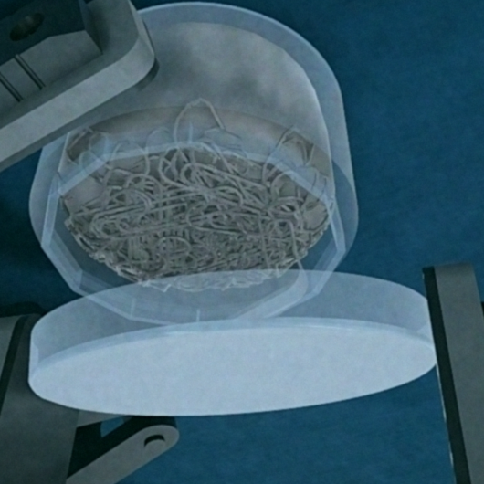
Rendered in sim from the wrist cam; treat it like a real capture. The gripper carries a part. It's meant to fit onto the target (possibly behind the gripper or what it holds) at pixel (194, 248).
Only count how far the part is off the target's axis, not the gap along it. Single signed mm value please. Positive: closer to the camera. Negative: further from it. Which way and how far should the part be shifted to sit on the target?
-5.7
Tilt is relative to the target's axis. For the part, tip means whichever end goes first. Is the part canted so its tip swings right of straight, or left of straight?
Left
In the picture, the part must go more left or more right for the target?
More left
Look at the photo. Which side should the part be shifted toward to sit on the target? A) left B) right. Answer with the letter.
A
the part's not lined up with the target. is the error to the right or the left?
to the right
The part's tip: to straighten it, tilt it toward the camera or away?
Away, by 17°.
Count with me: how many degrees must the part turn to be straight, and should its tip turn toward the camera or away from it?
17 degrees, away from the camera.
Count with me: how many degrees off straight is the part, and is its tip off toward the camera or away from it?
17 degrees, toward the camera.
